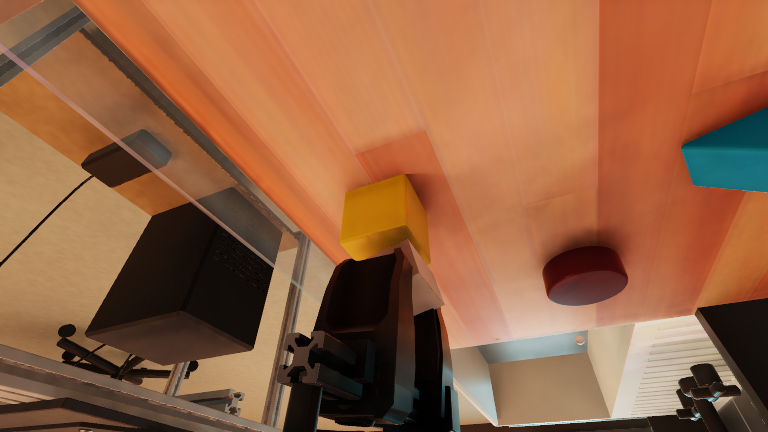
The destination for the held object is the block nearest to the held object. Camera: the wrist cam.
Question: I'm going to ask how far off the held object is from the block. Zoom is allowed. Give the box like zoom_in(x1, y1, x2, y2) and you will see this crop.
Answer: zoom_in(280, 160, 460, 340)
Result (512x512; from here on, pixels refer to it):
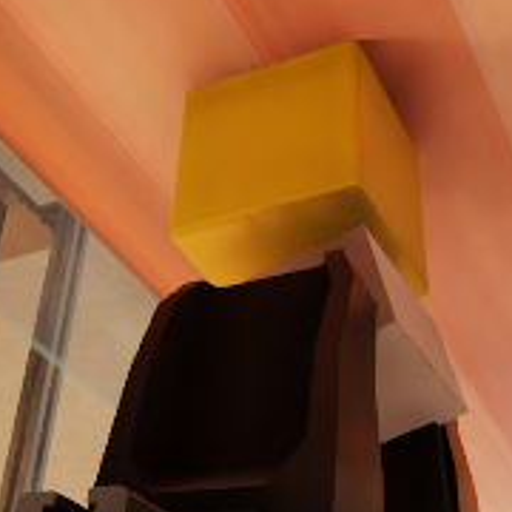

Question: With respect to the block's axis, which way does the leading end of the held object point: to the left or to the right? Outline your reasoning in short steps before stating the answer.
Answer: Leading end at [306, 321]
10 mm back along its center line: [324, 385]
If it were straight, that would be at [306, 388]
The difference has a component of 17.9 px to the right
At about 7.73 px/mm, that's 17.9 / 7.73 = 2.3 mm
Its tail end leans asin(2.3 / 10) = 13° that way, so its leading end points to the left
Answer: Left

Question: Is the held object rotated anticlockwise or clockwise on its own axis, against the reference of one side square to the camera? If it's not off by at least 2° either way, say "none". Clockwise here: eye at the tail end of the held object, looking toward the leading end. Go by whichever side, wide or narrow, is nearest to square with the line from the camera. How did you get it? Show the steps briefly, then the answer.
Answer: Across its leading end, its midline runs from [214, 363] to [403, 277]
Square to the camera, that would run from [203, 350] to [409, 293]
So it's rolled about 16° anticlockwise
Answer: Anticlockwise

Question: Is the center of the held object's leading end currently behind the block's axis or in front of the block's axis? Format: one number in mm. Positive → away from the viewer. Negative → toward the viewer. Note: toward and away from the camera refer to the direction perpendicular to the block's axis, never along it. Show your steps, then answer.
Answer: Leading end at [306, 321], block at [303, 269]
Gap along the axis ≈ 10.7 mm
Pushed straight on, it lands at [307, 257]
Its miss has a component of 12.3 px toward the viewer
Scale that way ≈ 3.98 px/mm
Offset = 12.3 / 3.98 = 3.1 mm
Answer: -3.1

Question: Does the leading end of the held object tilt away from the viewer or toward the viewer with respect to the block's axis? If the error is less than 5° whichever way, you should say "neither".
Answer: neither

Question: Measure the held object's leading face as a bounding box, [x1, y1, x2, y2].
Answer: [161, 224, 436, 402]

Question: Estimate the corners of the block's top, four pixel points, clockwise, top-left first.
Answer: [163, 237], [361, 184], [433, 299], [255, 338]

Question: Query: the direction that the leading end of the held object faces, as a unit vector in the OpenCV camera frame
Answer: [-0.22, -0.72, 0.66]
